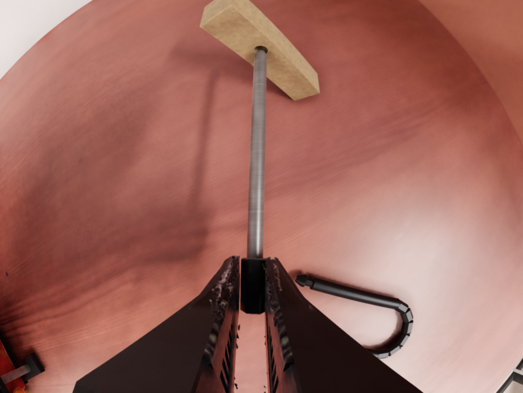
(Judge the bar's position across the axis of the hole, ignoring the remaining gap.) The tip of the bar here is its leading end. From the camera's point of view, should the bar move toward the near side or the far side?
Toward the far side.

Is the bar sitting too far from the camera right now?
No
